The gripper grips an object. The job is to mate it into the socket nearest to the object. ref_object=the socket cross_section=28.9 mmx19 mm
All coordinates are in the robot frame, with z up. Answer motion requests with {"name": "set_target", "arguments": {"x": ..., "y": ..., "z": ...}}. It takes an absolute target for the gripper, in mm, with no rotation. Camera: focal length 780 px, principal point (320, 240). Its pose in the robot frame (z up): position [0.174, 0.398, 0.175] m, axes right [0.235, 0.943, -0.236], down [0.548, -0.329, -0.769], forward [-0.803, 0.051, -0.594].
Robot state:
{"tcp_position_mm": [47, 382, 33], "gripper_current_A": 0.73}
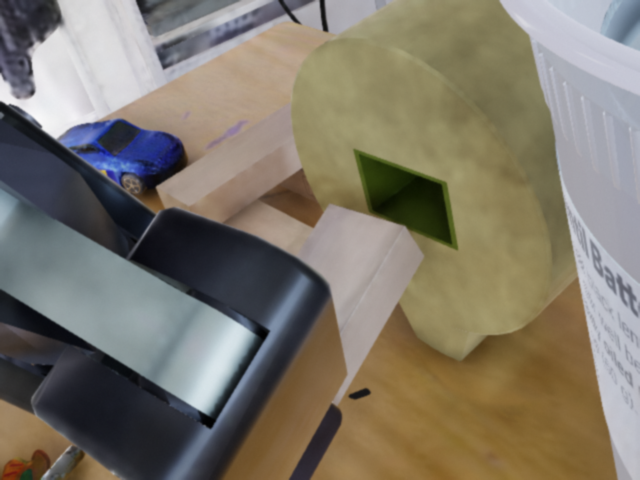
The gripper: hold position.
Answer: {"name": "set_target", "arguments": {"x": 47, "y": 382, "z": 33}}
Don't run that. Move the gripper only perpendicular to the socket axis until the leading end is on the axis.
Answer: {"name": "set_target", "arguments": {"x": 47, "y": 382, "z": 36}}
